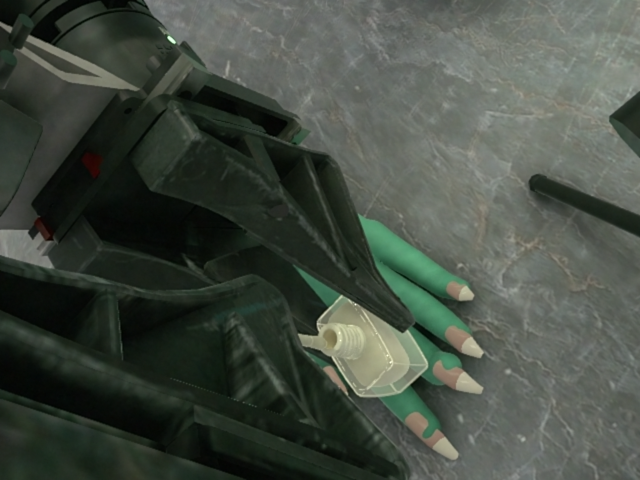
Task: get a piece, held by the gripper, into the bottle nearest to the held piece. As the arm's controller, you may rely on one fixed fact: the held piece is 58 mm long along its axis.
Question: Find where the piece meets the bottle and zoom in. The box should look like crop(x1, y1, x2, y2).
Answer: crop(270, 300, 370, 400)
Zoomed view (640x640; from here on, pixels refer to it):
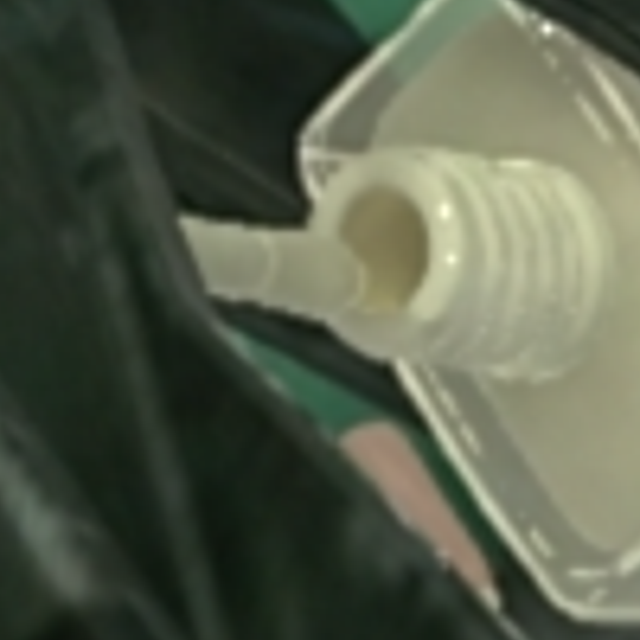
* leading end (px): (352, 280)
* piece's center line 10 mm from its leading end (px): (244, 263)
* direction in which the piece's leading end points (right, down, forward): [0.57, 0.23, 0.79]
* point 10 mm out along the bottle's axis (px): (269, 227)
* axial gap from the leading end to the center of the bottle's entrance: 1.4 mm
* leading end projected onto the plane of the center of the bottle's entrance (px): (368, 283)

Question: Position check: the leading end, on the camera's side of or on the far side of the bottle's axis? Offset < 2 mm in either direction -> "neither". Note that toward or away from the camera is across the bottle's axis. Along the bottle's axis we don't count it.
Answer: neither

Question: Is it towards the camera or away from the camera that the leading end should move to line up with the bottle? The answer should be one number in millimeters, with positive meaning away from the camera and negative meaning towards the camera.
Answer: -0.3

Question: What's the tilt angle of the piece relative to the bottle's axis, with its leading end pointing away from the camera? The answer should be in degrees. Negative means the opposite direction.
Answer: 1
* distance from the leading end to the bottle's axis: 2.0 mm
